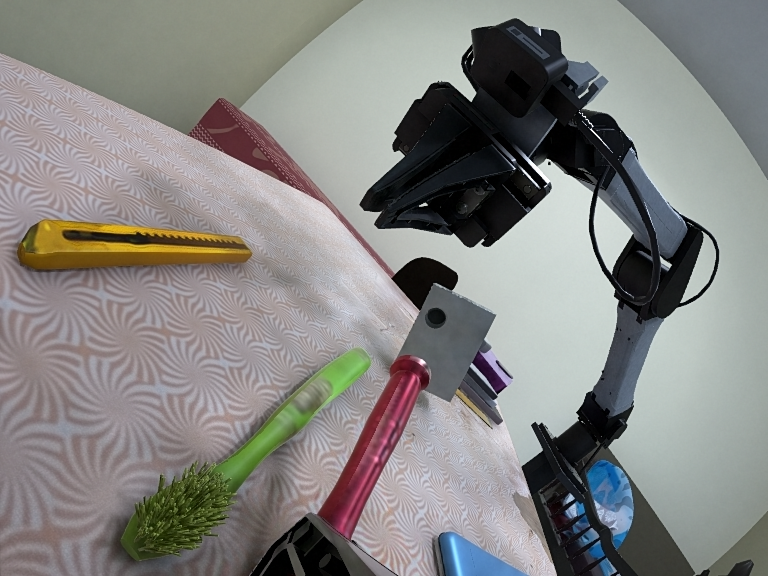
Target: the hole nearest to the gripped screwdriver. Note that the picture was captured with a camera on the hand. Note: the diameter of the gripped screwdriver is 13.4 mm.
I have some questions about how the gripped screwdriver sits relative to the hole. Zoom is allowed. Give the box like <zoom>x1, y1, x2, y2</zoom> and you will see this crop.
<zoom>240, 280, 460, 500</zoom>
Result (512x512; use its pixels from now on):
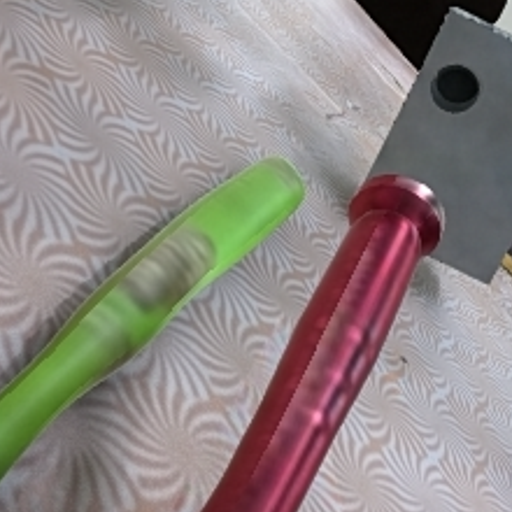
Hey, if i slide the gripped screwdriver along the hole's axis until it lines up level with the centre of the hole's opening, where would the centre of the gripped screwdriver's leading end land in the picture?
(451,97)
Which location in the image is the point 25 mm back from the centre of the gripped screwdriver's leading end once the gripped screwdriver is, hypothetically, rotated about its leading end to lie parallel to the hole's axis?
(377,260)
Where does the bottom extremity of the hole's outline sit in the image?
(454,113)
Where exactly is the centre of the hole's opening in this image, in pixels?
(454,88)
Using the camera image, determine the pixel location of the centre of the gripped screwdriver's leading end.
(400,209)
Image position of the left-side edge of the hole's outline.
(430,88)
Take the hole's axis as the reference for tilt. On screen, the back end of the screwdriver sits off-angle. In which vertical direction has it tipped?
Down
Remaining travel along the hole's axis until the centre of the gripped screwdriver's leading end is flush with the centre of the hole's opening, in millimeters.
Unclear from nearly end-on: probably 137 to 164 mm. A look from the side would settle it.
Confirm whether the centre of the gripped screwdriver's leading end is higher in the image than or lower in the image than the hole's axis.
lower
